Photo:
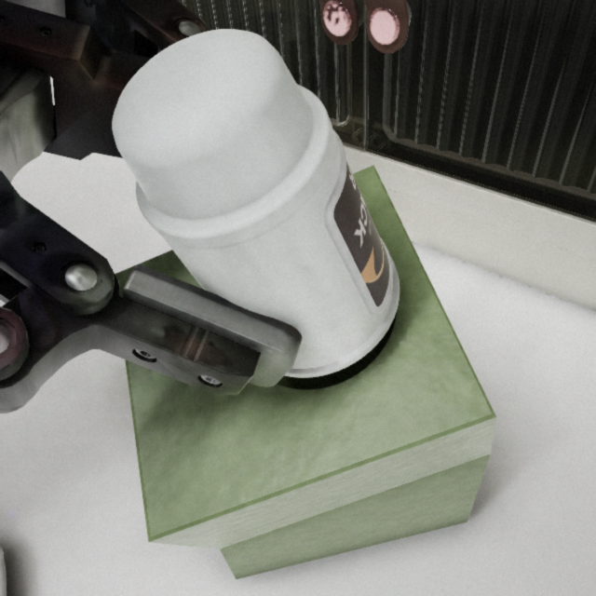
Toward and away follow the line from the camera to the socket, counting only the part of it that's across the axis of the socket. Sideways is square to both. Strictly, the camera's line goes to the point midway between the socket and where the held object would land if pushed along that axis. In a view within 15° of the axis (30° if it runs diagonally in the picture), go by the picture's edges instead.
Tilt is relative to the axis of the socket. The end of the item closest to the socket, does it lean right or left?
It leans right.
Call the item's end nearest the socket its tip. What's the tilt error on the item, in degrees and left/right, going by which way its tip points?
2° right
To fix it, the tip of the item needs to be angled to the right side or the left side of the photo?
It needs to be angled to the left side.
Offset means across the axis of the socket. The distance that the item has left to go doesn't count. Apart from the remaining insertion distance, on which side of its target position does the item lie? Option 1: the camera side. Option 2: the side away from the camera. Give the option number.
1
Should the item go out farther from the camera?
Yes
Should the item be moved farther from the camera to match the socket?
Yes
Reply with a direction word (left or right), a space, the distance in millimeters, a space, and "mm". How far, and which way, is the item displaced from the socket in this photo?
right 2 mm
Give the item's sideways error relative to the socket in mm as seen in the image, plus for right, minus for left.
+2 mm
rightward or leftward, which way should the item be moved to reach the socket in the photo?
leftward
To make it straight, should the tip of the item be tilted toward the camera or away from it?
The tip should be tilted 6° away from the camera.
